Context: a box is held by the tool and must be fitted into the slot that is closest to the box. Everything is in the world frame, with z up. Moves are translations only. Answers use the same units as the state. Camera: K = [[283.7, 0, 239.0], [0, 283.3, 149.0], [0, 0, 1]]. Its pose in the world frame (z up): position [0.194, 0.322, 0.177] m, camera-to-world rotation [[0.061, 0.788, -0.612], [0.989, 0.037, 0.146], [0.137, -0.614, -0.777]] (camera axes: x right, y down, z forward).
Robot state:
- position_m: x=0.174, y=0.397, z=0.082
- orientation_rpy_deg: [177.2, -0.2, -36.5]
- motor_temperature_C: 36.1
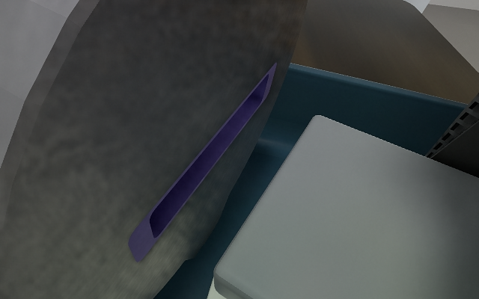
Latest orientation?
[177.2, -0.2, -36.5]

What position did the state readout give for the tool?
x=0.174, y=0.397, z=0.082

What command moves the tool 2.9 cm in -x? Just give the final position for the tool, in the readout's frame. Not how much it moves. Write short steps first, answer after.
Now at x=0.174, y=0.397, z=0.082
Move by x=-0.029, y=0.000, z=0.000
x: 0.174 - 0.029 = 0.145
y: 0.397 + 0.000 = 0.397
z: 0.082 + 0.000 = 0.082
Final answer: x=0.145, y=0.397, z=0.082
